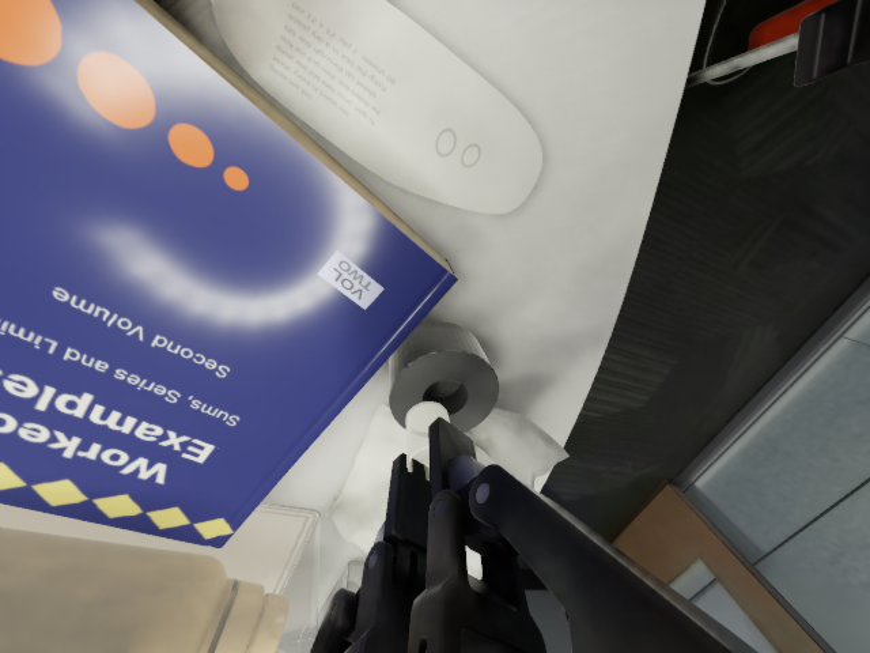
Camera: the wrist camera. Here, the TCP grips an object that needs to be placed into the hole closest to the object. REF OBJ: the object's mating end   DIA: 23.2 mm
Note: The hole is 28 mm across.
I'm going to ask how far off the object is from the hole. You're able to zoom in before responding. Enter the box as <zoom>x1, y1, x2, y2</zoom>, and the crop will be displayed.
<zoom>340, 320, 510, 490</zoom>
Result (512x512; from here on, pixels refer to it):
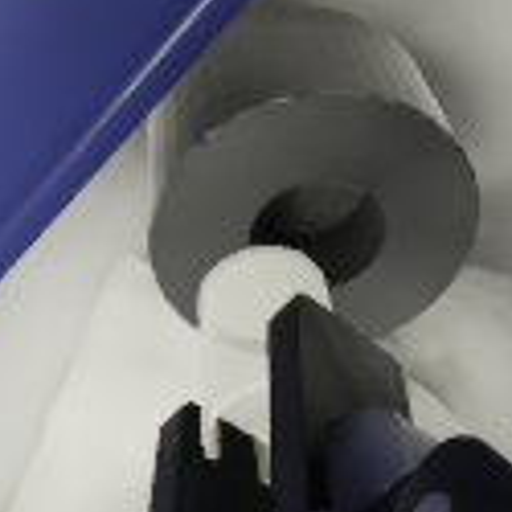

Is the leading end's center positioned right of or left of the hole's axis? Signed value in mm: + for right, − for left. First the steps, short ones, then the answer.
Leading end at (262, 292), hole at (318, 236)
Gap along the axis ≈ 16.5 mm
Pushed straight in, it lands at (252, 232)
Its miss has a component of 63.4 px left
Scale that way ≈ 5.08 px/mm
Offset = 63.4 / 5.08 = 12.5 mm
=> -12.5

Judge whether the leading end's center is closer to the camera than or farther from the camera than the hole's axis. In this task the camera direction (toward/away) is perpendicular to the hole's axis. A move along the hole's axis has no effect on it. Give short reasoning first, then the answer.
Leading end at (262, 292), hole at (318, 236)
Gap along the axis ≈ 16.5 mm
Pushed straight in, it lands at (252, 232)
Its miss has a component of 19.3 px closer to the camera
Scale that way ≈ 3.94 px/mm
Offset = 19.3 / 3.94 = 4.9 mm
=> closer

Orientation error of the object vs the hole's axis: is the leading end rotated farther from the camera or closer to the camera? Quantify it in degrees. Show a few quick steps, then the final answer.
If it were straight, the object would be seen about 44° from end-on
It's seen about 45° from end-on
Its tail end leans 45 - 44 = 1° farther from the camera, so its leading end points closer to the camera
=> closer, 1 degree

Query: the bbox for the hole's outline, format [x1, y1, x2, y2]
[248, 179, 386, 290]

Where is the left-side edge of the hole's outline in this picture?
(249, 252)

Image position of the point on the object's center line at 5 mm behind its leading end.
(265, 313)

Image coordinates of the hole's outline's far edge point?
(328, 288)

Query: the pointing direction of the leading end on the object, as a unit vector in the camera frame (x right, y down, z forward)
[-0.12, -0.45, 0.89]

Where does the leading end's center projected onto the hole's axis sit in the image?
(334, 296)
